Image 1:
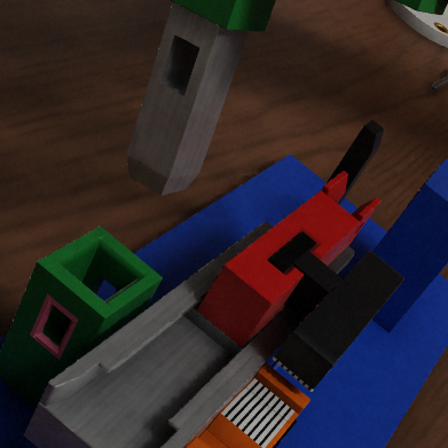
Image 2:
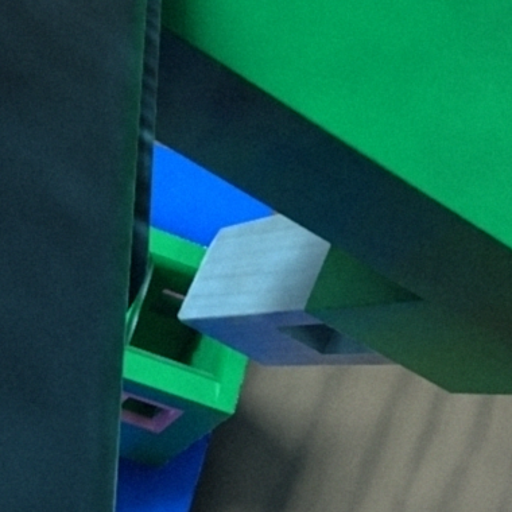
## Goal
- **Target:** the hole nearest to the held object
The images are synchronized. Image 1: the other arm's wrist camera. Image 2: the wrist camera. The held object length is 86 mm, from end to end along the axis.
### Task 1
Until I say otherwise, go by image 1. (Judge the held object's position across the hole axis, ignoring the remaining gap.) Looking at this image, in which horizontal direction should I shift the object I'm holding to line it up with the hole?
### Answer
To the left.

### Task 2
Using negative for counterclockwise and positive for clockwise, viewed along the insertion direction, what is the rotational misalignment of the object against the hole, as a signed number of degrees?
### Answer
+5°

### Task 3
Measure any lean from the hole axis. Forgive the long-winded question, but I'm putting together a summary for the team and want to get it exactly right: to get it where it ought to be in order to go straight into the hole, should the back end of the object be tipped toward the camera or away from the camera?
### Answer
Toward

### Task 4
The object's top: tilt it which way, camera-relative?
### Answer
Toward the camera.

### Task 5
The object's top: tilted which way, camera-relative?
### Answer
Away from the camera.

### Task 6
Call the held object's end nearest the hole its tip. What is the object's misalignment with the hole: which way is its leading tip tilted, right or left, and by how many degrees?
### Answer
Right, 7 degrees

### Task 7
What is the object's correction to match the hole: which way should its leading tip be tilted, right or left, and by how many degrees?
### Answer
Left, 7 degrees

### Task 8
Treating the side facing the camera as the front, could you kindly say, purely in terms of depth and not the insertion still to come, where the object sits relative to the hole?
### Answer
Behind it
